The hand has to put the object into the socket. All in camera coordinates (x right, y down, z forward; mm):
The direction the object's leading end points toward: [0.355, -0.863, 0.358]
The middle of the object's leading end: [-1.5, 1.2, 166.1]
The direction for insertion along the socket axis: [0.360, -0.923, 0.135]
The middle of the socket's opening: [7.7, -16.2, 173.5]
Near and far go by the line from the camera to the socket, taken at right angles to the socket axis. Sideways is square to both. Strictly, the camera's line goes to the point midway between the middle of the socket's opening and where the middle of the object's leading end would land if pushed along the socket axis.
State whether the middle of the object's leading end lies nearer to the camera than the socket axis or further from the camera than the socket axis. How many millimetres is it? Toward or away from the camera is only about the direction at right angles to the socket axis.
4.6 mm nearer
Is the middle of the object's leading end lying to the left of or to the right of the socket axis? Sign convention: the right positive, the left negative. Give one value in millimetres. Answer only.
-2.2
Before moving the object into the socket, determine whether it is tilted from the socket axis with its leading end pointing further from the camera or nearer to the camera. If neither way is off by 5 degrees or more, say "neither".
Further
